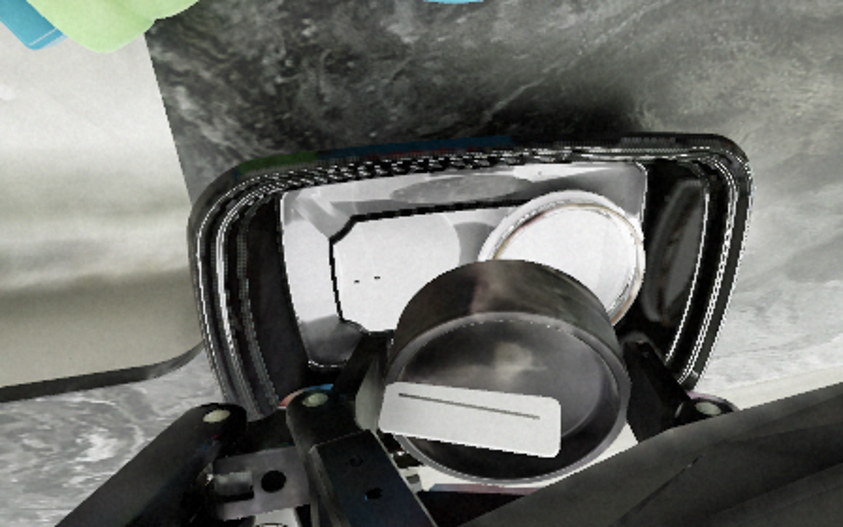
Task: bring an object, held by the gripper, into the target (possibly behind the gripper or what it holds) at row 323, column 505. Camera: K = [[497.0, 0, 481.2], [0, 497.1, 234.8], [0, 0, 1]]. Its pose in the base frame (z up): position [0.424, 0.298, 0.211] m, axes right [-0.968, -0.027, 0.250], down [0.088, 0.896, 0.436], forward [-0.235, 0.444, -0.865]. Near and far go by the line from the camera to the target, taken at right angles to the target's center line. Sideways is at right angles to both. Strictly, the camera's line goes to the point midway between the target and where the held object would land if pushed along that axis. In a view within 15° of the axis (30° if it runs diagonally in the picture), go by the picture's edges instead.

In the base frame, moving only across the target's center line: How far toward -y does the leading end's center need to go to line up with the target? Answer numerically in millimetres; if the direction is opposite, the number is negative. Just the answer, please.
-13.4
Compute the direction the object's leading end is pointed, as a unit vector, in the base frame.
[-0.27, -0.06, -0.96]
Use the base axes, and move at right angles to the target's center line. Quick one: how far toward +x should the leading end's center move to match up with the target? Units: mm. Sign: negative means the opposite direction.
-10.8
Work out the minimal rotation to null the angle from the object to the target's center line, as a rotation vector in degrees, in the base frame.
[4, -16, 0]
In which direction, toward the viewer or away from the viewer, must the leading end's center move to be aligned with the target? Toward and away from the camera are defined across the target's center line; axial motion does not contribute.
Away
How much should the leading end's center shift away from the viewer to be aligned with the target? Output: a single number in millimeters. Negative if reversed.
16.5
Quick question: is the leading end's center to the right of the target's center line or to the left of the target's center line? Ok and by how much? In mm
Left, 4.8 mm
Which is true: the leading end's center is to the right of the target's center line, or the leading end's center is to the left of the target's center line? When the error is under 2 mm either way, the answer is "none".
Left
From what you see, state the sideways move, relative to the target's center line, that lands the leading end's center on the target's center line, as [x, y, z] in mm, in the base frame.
[-10.8, 13.4, 0.0]
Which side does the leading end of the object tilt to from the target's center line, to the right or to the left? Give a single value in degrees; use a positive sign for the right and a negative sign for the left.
16
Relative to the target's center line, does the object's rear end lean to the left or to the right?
Left
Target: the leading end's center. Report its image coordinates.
[503, 349]
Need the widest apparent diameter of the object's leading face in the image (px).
220 px
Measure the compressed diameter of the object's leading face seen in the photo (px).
165 px
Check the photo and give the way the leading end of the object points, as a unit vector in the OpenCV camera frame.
[0.02, -0.50, 0.87]
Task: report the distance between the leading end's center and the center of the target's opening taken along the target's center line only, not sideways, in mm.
31.6 mm
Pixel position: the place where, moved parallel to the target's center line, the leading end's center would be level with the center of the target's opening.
[481, 299]
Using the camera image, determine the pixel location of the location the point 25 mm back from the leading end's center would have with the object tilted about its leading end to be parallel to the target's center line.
[527, 402]
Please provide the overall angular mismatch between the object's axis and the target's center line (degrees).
16°
